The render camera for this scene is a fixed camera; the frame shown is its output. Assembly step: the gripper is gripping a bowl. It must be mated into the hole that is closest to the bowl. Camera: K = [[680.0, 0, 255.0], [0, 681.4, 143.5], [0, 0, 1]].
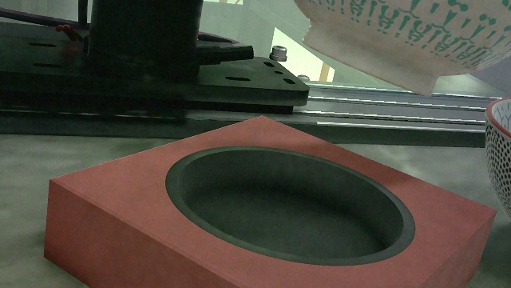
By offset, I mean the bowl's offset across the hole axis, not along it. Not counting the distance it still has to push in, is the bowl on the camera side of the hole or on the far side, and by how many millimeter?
On the far side, 40 mm.

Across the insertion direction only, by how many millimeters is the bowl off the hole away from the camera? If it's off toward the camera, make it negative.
+40 mm

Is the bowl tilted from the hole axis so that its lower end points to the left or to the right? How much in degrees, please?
Left, 10°
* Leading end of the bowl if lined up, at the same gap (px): (315, 86)
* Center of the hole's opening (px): (290, 196)
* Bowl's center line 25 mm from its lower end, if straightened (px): (381, 4)

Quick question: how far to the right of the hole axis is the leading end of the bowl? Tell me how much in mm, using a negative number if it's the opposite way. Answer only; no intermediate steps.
16
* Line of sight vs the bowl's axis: 87°
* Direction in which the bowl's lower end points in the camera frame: [-0.38, 0.90, 0.21]
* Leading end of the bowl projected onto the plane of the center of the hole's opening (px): (341, 166)
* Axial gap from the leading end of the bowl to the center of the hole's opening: 41 mm
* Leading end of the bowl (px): (365, 69)
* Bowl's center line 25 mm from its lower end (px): (392, 7)

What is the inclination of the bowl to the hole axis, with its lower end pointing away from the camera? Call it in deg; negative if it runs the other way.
-10
